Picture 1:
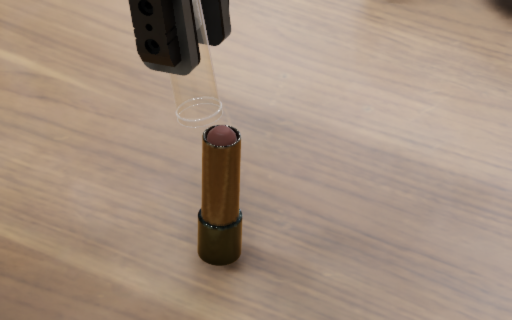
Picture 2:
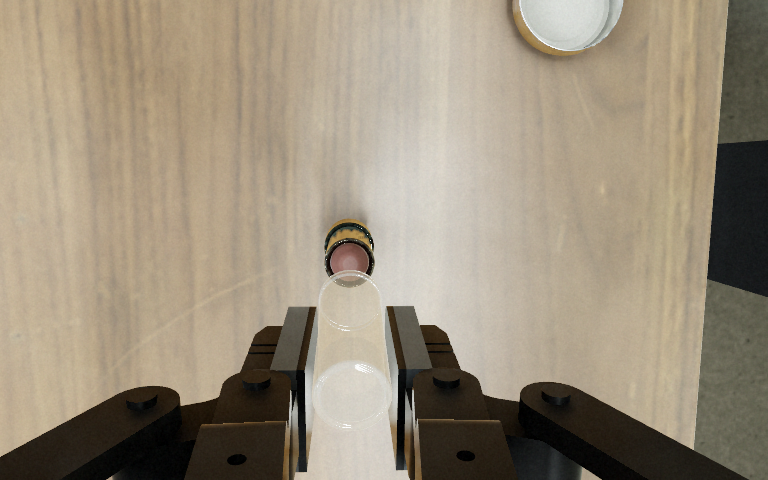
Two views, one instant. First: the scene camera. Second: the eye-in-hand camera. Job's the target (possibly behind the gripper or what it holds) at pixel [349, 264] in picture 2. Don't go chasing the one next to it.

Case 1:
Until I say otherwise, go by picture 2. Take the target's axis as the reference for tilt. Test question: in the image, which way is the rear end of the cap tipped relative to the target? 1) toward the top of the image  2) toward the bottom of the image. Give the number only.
2

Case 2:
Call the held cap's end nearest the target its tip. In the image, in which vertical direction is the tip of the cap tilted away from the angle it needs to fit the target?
Up

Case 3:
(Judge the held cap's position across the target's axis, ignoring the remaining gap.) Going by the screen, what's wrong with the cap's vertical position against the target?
It's low

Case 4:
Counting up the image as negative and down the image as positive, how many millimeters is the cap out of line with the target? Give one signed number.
+10 mm

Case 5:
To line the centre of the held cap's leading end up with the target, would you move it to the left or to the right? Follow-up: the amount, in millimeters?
0 mm
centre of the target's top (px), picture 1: x=222, y=129
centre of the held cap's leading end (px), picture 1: x=200, y=115
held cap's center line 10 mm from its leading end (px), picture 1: x=195, y=93
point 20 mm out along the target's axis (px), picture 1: x=222, y=86
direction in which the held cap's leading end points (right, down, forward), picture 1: [0.16, 0.84, 0.51]
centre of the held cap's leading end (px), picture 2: x=350, y=298
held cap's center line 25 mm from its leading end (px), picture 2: x=351, y=338
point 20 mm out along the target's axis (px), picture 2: x=349, y=275
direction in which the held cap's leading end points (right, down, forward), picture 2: [-0.06, -0.31, 0.95]
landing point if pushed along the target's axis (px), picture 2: x=350, y=296
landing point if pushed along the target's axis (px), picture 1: x=200, y=122

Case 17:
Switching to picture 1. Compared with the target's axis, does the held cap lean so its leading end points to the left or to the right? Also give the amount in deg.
10.7° right

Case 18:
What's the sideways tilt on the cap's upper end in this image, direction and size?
Left, 10.7°
